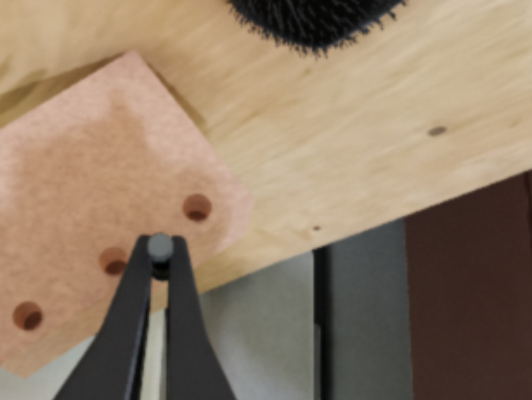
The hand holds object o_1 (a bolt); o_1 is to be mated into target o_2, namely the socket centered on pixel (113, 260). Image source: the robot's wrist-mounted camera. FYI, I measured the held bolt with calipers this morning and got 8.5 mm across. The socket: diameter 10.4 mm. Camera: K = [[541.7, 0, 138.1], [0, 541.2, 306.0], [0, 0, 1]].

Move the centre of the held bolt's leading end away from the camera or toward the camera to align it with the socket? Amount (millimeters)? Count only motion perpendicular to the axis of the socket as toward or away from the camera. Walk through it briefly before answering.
Leading end at (162, 268), socket at (113, 260)
Gap along the axis ≈ 23.6 mm
Pushed straight in, it lands at (164, 290)
Its miss has a component of 40.0 px toward the camera
Scale that way ≈ 2.76 px/mm
Offset = 40.0 / 2.76 = 14.5 mm
Answer: Away, 14.5 mm
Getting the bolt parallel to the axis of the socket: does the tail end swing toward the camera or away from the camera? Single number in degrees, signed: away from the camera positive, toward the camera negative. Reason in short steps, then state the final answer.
Leading end at (162, 268)
30 mm back along its center line: (160, 252)
If it were straight, that would be at (159, 228)
The difference has a component of 22.8 px toward the camera
At about 3.83 px/mm, that's 22.8 / 3.83 = 6.0 mm
Its tail end leans asin(6.0 / 30) = 12° that way, so its leading end points away from the camera
Answer: 12
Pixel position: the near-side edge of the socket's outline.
(116, 274)
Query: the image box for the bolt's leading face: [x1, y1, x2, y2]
[148, 254, 176, 282]
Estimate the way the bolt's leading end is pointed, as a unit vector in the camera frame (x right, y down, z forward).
[0.06, 0.06, 1.00]
